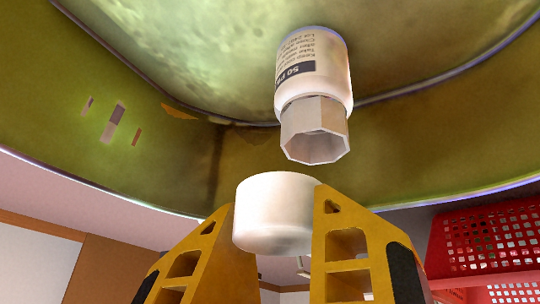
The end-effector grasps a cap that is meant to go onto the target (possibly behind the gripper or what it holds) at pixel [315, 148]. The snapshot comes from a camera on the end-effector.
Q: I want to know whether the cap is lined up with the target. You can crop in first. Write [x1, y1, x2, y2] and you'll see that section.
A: [170, 94, 380, 304]
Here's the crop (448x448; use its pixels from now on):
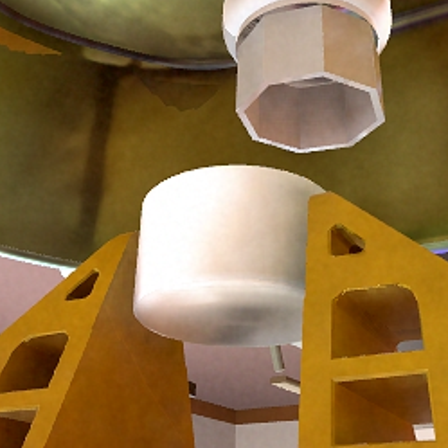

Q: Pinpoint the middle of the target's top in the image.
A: (310, 116)

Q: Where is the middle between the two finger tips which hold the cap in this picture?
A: (234, 223)

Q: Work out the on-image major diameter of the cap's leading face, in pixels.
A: 193

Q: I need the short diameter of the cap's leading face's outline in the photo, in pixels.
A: 86

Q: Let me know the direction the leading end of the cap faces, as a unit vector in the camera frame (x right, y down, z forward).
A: [0.02, -0.83, 0.55]

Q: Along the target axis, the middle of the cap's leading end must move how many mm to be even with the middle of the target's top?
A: 21.2 mm

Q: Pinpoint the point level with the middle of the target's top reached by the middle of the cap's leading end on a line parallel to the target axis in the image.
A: (241, 113)

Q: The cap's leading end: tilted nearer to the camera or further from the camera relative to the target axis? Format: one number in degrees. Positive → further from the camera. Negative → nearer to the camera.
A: 1
